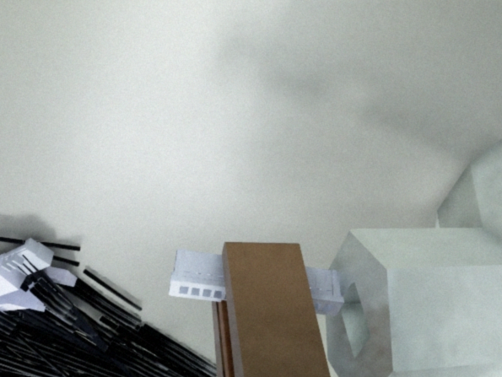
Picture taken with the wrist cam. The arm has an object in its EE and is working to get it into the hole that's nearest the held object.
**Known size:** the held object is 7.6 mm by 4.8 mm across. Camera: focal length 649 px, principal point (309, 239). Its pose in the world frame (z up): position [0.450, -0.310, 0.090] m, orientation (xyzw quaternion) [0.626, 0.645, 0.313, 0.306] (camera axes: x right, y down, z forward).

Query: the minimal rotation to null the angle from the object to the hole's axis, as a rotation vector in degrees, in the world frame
[-12, 3, -1]
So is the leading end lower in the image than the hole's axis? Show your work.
Leading end at (339, 292), hole at (354, 319)
Gap along the axis ≈ 0.5 mm
Pushed straight in, it lands at (341, 292)
Its miss has a component of 27.3 px toward the top of the picture
Scale that way ≈ 5.46 px/mm
Offset = 27.3 / 5.46 = 5.0 mm
Answer: no
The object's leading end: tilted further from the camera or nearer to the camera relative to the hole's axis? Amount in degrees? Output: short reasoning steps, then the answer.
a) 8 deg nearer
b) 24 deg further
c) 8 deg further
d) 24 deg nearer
If it were straight, the object would be seen about 67° from end-on
It's seen about 75° from end-on
Its rear end leans 75 - 67 = 8° further from the camera, so its leading end points nearer to the camera
Answer: a
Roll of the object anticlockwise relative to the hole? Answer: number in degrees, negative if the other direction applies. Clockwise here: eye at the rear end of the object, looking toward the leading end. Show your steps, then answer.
Across its leading end, its midline runs from (338, 276) to (340, 309)
Matched to the hole, that would run from (338, 275) to (340, 310)
So it's rolled about 2° anticlockwise
Answer: 2
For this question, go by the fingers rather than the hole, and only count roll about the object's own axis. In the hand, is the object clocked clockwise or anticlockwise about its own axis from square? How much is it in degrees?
anticlockwise, 1 deg
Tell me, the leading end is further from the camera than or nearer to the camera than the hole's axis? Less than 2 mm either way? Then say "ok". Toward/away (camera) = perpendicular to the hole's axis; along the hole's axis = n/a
further
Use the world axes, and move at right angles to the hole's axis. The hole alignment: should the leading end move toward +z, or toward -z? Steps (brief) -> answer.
Move toward the bottom of the picture ≈ 5.0 mm, along [0.53, 0.07, 0.85]
Move further from the camera ≈ -4.9 mm, along [0.81, -0.32, -0.48]
z: 5.0 × 0.85 + -4.9 × -0.48 = 6.6 mm
Answer: +z
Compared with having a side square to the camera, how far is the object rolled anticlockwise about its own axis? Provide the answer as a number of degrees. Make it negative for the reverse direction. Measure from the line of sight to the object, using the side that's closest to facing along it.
36
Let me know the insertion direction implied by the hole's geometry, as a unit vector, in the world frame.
[0.24, 0.94, -0.23]
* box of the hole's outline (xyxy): [338, 279, 371, 359]
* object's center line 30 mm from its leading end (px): (178, 271)
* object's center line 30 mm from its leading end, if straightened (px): (178, 299)
